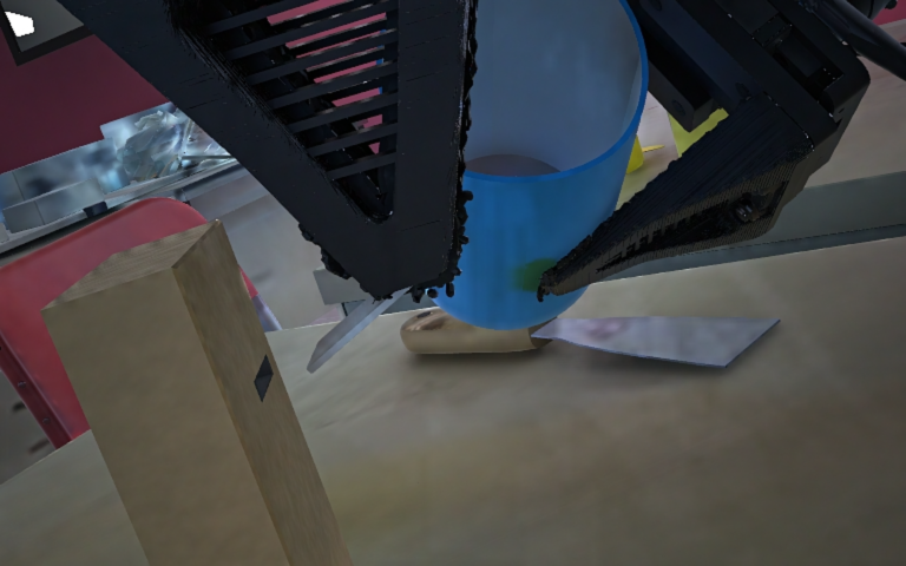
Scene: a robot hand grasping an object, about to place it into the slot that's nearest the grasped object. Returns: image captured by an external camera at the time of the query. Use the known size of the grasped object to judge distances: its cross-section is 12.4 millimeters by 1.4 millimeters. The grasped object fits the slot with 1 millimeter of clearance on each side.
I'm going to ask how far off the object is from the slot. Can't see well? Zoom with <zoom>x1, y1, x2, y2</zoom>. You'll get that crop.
<zoom>190, 220, 430, 460</zoom>
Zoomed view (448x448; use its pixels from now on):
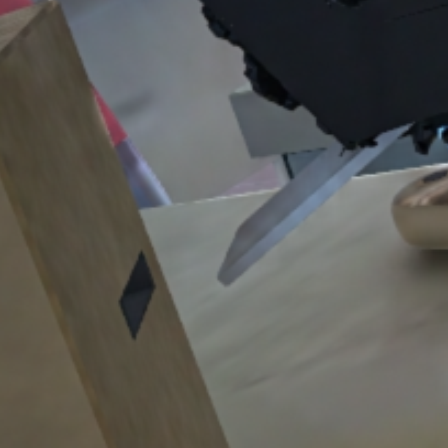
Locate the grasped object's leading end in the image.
(230, 258)
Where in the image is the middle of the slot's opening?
(138, 293)
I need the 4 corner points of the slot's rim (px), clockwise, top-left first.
(141, 256), (152, 287), (134, 333), (122, 300)
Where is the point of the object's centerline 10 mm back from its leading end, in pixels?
(298, 198)
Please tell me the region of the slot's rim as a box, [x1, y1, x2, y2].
[122, 256, 152, 333]
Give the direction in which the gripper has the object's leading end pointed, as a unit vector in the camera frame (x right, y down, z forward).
[-0.72, 0.62, 0.31]
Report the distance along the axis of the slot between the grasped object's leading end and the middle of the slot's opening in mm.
9.9 mm
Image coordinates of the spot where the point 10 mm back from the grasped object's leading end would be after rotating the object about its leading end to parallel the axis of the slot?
(323, 227)
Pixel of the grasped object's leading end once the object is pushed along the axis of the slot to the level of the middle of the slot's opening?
(139, 287)
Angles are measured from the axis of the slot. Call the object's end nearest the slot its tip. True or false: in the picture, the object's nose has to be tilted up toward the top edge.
True
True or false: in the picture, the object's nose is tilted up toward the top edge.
False
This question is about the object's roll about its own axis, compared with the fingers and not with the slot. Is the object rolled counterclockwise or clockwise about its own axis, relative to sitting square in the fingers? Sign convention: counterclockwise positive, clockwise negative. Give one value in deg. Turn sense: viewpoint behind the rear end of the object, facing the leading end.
+1
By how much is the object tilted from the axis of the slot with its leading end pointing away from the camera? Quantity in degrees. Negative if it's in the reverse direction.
+18
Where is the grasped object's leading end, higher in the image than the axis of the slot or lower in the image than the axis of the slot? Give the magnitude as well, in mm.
0.5 mm higher
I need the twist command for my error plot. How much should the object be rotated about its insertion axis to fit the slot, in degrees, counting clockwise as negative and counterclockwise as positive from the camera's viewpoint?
-5°
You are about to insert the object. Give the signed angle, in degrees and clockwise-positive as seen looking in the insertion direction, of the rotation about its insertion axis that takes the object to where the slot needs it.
+5°
